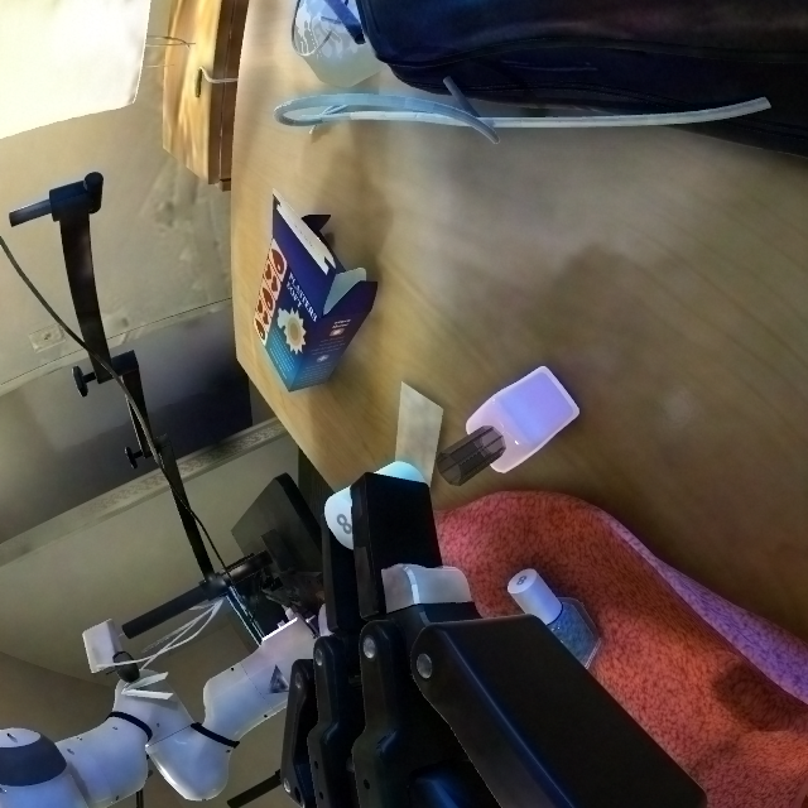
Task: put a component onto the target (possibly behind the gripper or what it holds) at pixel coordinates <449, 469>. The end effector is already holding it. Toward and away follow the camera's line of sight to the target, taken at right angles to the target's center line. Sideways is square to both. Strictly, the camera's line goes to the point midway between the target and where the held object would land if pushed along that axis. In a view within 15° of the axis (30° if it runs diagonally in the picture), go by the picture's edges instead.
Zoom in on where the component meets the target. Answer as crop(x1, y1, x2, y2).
crop(310, 390, 510, 590)
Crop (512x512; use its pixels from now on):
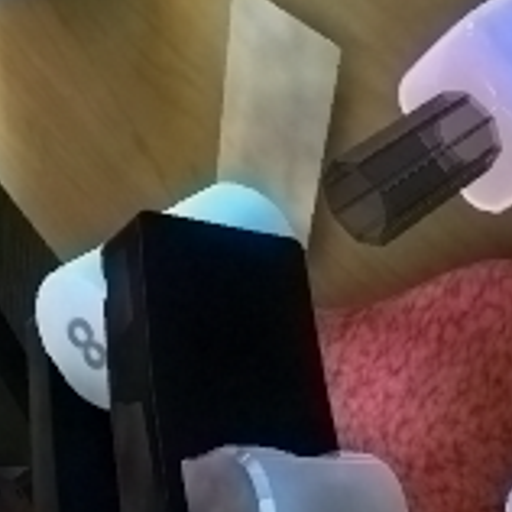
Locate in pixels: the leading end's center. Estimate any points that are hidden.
(243, 249)
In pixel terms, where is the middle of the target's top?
(357, 204)
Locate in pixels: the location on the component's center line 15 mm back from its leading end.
(164, 298)
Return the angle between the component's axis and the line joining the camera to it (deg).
45.7 deg
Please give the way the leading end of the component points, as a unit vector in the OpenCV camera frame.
[0.61, -0.23, 0.76]
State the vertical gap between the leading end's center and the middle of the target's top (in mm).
18.5 mm
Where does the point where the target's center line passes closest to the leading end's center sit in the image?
(257, 270)
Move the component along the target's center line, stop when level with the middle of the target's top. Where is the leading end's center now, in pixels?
(345, 184)
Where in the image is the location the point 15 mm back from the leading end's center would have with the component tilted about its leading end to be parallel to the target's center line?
(149, 308)
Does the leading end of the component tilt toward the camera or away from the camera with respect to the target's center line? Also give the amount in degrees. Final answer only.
Away, 15.4 deg
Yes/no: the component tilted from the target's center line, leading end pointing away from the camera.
Yes
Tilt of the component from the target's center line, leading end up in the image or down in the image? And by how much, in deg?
Down, 0.1 deg
